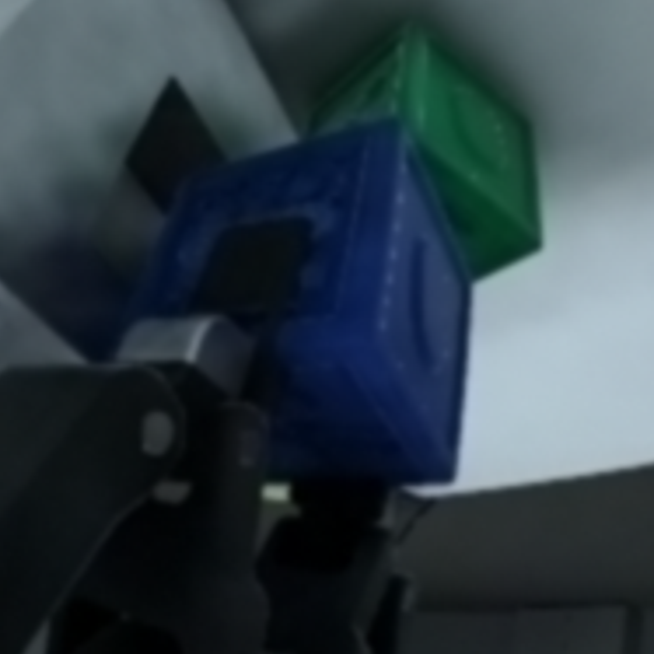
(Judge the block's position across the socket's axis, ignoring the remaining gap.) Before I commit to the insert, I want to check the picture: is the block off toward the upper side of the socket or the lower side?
It's off toward the lower side in the picture.
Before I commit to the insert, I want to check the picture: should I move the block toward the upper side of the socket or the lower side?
Move it toward the upper side in the picture.
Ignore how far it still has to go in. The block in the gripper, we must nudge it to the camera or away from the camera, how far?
Away from the camera, 6.6 mm.
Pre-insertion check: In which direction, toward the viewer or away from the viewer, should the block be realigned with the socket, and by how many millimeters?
Away from the viewer, 6.6 mm
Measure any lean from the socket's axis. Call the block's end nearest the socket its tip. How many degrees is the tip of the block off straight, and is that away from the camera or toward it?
4°, away from the camera
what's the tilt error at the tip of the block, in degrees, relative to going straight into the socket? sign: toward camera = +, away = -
-4°
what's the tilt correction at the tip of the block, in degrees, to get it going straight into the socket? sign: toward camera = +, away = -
+4°
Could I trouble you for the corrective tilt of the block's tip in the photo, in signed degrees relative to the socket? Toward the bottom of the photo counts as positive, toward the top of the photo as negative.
-4°
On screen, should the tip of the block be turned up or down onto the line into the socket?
up
